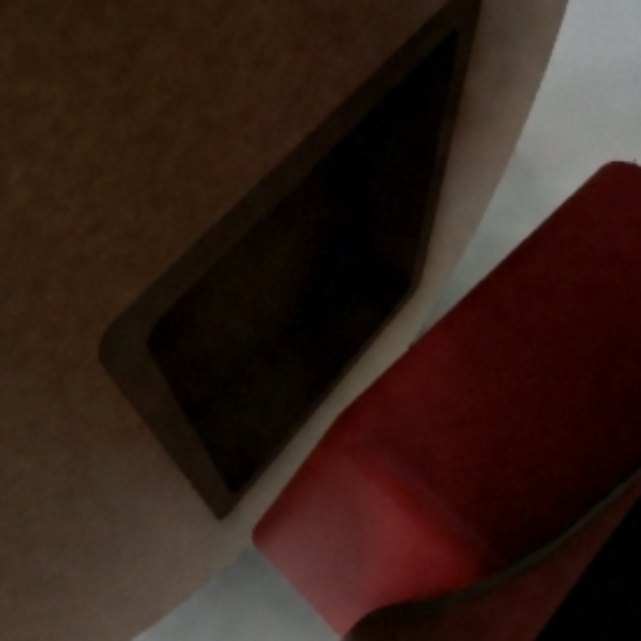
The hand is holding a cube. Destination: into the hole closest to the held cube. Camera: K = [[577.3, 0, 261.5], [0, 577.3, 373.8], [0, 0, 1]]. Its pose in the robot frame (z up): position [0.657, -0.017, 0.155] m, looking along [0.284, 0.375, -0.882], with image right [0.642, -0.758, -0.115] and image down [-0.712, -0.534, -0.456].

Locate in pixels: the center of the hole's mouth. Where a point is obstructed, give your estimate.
(325, 304)
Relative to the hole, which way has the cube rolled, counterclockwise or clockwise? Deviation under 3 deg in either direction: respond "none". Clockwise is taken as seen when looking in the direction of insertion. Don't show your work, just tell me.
Clockwise
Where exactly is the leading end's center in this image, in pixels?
(403, 371)
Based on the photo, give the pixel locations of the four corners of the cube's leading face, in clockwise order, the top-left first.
(328, 420), (622, 144), (433, 352), (243, 537)
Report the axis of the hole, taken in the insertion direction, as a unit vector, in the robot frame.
[0.00, 1.00, 0.00]
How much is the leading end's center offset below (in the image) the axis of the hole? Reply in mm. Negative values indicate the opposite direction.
2.2
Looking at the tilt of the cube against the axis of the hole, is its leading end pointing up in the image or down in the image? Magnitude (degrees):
Up, 11 deg
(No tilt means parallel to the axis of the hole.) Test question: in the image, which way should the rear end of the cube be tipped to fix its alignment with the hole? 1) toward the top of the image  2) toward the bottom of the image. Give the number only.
1
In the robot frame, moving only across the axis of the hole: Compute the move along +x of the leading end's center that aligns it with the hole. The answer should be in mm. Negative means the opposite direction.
2.7
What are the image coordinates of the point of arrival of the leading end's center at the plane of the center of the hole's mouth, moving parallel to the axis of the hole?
(313, 315)
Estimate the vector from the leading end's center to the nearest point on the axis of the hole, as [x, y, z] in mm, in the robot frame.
[2.7, 0.0, -0.5]
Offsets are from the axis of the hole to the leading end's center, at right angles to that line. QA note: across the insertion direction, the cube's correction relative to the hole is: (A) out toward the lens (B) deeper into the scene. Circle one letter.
B
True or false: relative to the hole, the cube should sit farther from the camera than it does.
True
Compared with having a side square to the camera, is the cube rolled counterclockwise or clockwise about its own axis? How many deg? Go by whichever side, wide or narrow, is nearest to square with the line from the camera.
Clockwise, 34 deg
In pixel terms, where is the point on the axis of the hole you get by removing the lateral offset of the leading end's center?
(414, 358)
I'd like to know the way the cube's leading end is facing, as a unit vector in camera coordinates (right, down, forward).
[-0.69, -0.69, 0.21]
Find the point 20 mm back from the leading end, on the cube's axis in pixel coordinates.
(524, 483)
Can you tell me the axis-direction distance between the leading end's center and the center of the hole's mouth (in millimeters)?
14.8 mm
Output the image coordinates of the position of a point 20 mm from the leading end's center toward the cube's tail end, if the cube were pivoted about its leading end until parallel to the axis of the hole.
(547, 462)
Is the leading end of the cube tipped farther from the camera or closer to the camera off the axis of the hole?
Closer
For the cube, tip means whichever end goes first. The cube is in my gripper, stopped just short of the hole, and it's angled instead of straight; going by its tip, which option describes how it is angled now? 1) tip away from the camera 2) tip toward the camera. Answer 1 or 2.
2
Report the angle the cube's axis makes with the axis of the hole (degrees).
14 deg
